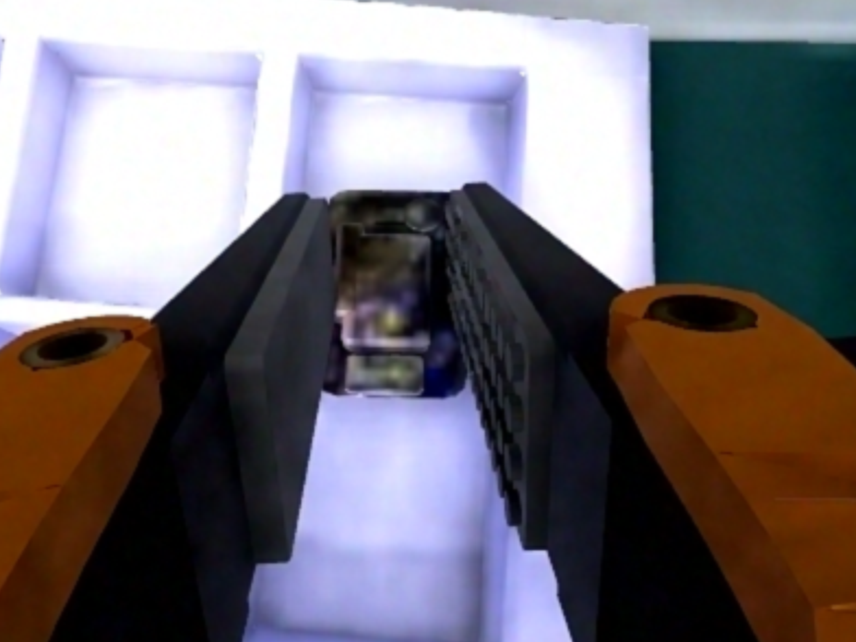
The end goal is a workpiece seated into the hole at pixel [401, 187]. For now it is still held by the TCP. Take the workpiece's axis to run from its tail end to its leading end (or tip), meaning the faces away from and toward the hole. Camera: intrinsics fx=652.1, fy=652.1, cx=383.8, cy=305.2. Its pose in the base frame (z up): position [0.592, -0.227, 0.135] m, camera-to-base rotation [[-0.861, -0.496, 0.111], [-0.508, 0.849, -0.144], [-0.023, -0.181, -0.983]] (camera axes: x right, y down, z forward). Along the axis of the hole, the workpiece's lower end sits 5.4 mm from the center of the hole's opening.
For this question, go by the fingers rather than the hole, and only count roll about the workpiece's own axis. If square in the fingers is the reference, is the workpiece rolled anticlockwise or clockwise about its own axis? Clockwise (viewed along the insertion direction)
Clockwise
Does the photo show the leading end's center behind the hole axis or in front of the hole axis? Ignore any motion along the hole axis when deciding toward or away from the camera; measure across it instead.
In front
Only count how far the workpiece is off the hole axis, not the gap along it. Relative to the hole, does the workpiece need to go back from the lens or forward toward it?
Back from the lens, 22 mm.
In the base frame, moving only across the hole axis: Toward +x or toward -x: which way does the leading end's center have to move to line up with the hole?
+x
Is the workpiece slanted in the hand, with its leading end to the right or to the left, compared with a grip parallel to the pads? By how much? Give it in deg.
0°
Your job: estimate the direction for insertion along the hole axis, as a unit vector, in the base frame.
[0.00, 0.00, -1.00]
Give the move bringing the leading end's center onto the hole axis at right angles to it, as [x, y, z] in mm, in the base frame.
[9.7, -19.5, 0.0]
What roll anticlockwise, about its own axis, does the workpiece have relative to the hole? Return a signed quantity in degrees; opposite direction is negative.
+3
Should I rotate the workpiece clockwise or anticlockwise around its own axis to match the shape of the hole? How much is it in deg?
3° clockwise
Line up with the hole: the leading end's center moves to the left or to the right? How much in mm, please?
2 mm right
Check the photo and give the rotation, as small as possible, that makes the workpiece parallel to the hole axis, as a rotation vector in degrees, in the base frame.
[-7, -5, 0]
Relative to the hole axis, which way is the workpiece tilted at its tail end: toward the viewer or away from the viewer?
Away
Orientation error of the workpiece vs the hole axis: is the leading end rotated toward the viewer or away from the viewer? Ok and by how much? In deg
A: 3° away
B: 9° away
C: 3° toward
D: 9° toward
D
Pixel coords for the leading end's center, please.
(393, 290)
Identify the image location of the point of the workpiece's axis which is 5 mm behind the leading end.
(393, 280)
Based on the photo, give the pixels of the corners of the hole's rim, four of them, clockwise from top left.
(296, 51), (529, 65), (516, 336), (265, 317)
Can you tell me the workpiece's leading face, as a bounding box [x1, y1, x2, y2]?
[314, 192, 466, 400]
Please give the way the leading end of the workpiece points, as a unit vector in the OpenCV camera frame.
[0.03, 0.33, 0.94]
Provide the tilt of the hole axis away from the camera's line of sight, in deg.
21
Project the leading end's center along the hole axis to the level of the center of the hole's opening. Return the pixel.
(393, 296)
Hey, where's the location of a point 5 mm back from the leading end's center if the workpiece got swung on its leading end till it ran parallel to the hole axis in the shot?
(393, 284)
